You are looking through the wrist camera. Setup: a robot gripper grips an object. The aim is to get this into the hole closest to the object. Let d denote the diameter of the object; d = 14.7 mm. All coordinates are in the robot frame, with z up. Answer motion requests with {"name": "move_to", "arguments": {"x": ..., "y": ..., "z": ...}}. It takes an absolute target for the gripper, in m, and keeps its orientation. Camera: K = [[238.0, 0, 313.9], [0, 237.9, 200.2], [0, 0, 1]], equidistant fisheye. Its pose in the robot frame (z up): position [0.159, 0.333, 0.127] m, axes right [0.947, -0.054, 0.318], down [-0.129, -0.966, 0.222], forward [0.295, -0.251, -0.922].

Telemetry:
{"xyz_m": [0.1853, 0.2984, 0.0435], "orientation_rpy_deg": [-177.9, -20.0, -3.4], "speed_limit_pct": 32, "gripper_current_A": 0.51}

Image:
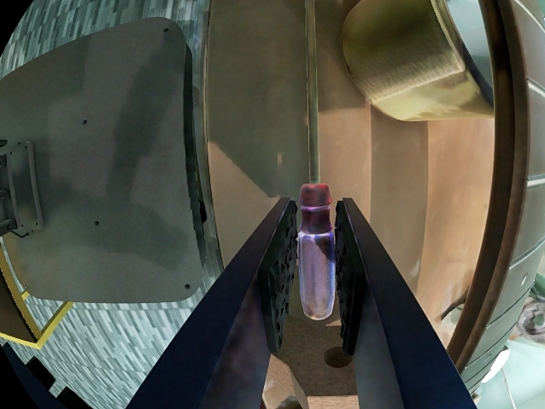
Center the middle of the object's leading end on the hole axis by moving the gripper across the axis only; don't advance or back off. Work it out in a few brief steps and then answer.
Now at [0.1853, 0.2984, 0.0435]
Move by [0.0088, 0.0000, 0.0025]
x: 0.1853 + 0.0088 = 0.1941
y: 0.2984 + 0.0000 = 0.2984
z: 0.0435 + 0.0025 = 0.0460
Answer: {"name": "move_to", "arguments": {"x": 0.1941, "y": 0.2984, "z": 0.0460}}

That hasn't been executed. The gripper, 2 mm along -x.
{"name": "move_to", "arguments": {"x": 0.1833, "y": 0.2984, "z": 0.0435}}
